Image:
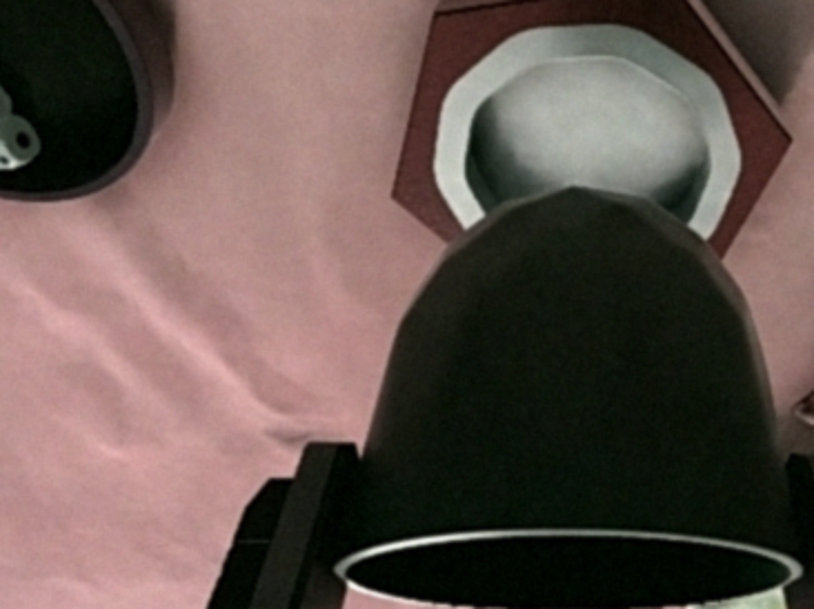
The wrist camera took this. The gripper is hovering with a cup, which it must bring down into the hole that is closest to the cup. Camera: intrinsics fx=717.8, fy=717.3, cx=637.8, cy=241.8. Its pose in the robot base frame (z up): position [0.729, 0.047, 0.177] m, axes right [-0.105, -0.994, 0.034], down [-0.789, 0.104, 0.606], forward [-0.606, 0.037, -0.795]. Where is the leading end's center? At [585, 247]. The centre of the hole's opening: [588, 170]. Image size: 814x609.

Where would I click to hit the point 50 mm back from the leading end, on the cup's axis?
[577, 473]

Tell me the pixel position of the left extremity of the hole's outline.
[463, 164]

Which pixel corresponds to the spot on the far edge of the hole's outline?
[584, 266]

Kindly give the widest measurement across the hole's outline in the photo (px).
246 px

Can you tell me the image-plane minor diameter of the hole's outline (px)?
208 px

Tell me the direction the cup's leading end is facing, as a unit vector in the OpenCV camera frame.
[-0.01, -0.83, 0.56]

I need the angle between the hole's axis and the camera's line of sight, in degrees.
32°

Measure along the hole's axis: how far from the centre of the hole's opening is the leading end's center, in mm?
30.6 mm

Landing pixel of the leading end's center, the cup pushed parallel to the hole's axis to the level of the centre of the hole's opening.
[588, 175]

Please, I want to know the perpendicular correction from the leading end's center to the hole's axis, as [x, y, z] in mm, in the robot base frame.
[1.3, -0.3, 0.0]

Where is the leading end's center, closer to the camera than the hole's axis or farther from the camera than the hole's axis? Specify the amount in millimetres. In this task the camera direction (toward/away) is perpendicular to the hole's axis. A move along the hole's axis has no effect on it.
farther, 1.3 mm

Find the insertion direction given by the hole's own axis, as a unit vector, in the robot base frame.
[0.00, 0.00, -1.00]

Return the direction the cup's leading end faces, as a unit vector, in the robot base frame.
[0.32, -0.05, -0.95]

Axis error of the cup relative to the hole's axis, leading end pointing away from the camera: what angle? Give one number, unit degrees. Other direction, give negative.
-19

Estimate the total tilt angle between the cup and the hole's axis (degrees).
19°
